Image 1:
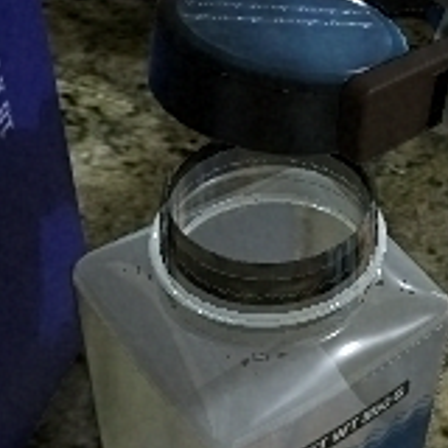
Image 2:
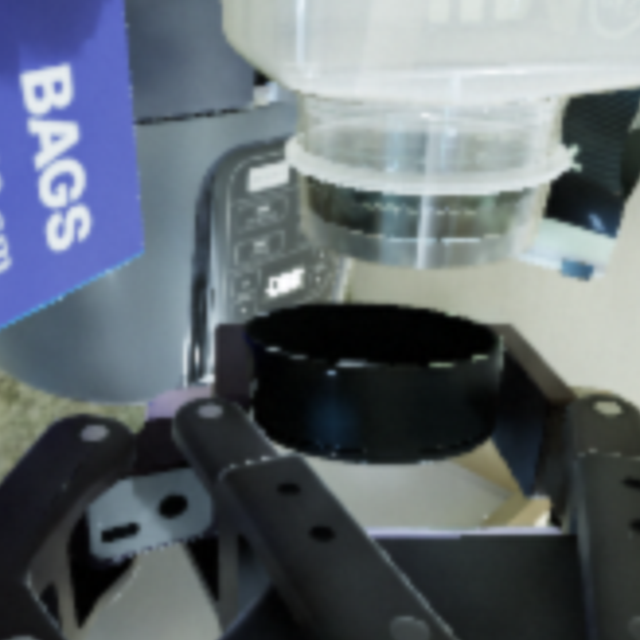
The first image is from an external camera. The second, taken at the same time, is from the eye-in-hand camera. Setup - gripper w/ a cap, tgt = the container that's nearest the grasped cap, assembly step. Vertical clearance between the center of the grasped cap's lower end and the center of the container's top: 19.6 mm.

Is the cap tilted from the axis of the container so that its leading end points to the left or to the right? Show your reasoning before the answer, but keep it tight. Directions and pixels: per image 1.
Leading end at x=275, y=92
10 mm back along its center line: x=282, y=56
If it were straight, that would be at x=276, y=60
The difference has a component of 6.3 px to the right
At about 4.59 px/mm, that's 6.3 / 4.59 = 1.4 mm
Its tail end leans asin(1.4 / 10) = 8° that way, so its leading end points to the left
Final answer: Left
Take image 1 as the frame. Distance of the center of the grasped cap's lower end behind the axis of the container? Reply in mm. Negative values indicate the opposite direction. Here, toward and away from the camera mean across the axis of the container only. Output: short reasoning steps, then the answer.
Image 1: leading end at x=275, y=92, container at x=273, y=191
Image 2: leading end at x=369, y=329, container at x=416, y=226
Let g be the gap along the axis, d the offset away from image 1's camera, and s the offset to the right in image 1
s ≈ 0.1 mm
In image 1 it looks 23.6 mm out along the axis: 0.7 g + 0.71 d = 23.6
In image 2 it looks 22.2 mm out along the axis: 0.95 g + 0.27 d + 0.19 s = 22.2
Solving: g = 19.3 mm, d = 14.2 mm
Final answer: 14.2
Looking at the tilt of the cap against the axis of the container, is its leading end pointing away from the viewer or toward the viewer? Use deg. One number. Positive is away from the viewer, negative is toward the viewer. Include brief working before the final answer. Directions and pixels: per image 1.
Leading end at x=275, y=92
10 mm back along its center line: x=282, y=56
If it were straight, that would be at x=276, y=60
The difference has a component of 4.4 px away from the viewer
At about 2.62 px/mm, that's 4.4 / 2.62 = 1.7 mm
Its tail end leans asin(1.7 / 10) = 10° that way, so its leading end points toward the viewer
Final answer: -10
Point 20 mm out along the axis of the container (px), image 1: x=274, y=130
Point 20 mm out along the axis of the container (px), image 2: x=408, y=311
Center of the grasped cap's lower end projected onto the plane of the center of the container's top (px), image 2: x=374, y=243
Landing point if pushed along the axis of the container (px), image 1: x=274, y=152
